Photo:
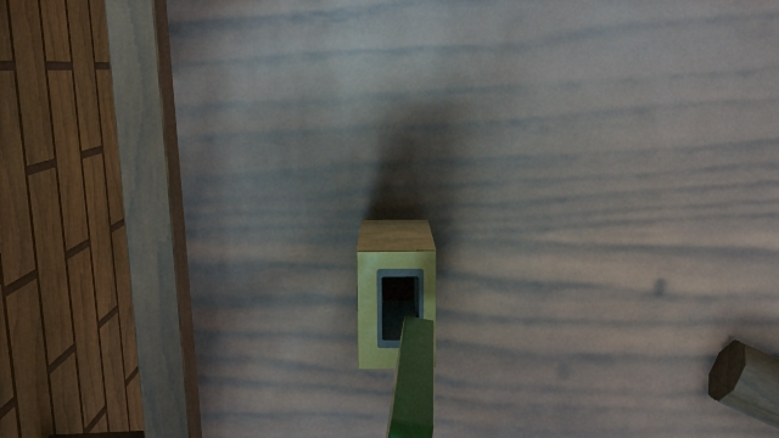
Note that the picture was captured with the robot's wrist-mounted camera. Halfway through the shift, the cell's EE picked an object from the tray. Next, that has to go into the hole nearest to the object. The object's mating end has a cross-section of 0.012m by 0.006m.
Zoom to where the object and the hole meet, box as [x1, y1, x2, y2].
[320, 210, 510, 400]
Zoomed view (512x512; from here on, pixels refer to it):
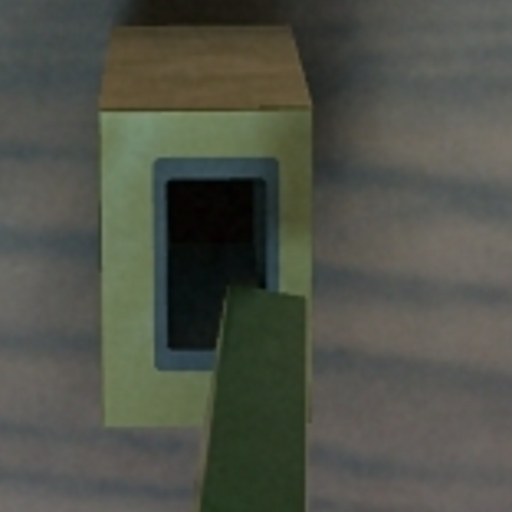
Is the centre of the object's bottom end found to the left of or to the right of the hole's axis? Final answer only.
Right
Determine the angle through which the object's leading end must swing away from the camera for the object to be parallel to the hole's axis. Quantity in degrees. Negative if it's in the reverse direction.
-1
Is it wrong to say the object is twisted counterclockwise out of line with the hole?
Yes
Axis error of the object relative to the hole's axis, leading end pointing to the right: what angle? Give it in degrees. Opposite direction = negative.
3
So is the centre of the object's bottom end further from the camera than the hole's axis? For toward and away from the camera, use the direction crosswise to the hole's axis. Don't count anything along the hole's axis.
Yes
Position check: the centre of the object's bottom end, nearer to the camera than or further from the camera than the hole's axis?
Further
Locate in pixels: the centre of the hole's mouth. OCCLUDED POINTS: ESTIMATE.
(216, 264)
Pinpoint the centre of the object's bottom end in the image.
(255, 359)
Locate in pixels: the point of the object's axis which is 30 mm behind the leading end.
(245, 490)
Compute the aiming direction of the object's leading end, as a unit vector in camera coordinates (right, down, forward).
[0.05, -0.14, 0.99]
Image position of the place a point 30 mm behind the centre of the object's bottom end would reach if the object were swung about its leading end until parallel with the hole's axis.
(270, 500)
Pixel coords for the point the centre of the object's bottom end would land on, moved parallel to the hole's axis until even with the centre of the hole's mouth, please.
(250, 310)
